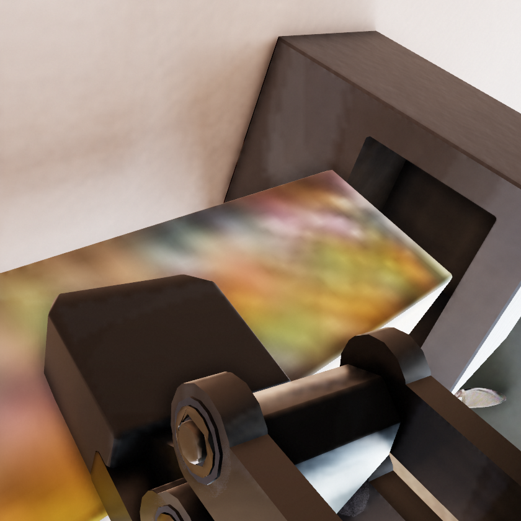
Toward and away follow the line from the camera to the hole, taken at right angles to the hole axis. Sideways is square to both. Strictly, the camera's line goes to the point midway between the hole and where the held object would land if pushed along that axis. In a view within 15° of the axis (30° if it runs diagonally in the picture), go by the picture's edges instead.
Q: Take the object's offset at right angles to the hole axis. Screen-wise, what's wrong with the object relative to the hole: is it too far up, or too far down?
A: It's too far down on the screen.

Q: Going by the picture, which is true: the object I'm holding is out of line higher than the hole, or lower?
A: lower

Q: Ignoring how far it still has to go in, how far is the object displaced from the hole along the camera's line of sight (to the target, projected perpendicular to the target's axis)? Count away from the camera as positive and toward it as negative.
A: +3.2 mm

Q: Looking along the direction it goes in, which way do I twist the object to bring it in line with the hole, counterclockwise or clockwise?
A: Twist it 6° counterclockwise.

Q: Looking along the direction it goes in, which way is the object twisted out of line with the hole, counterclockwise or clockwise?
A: It's twisted 6° clockwise out of line.
